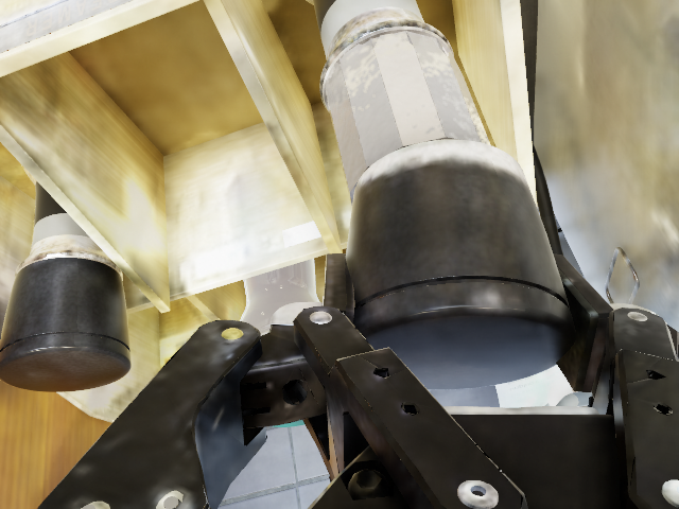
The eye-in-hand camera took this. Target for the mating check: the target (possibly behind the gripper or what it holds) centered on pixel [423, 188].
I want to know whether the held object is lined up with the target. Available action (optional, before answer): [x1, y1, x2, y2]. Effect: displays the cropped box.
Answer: [259, 30, 679, 450]
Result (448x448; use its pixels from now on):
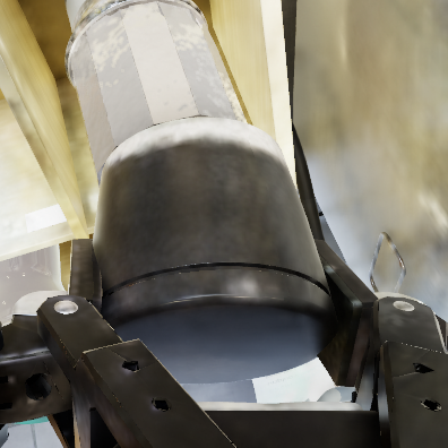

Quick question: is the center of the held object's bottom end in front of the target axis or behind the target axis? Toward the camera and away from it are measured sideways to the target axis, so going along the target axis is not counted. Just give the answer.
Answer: In front

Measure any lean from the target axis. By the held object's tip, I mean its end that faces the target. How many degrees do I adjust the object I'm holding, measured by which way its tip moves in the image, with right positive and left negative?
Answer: -11°

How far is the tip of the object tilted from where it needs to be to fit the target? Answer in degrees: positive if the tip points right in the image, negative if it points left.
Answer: +11°

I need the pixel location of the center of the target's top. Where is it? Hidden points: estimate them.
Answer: (175, 169)

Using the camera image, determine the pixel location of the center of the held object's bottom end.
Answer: (191, 174)

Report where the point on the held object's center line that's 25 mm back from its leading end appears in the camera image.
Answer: (198, 253)

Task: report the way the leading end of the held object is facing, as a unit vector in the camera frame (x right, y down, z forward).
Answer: [0.01, -0.87, 0.48]

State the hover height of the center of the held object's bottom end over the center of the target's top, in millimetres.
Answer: 11.9

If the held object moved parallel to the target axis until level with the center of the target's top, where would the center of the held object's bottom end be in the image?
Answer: (180, 141)
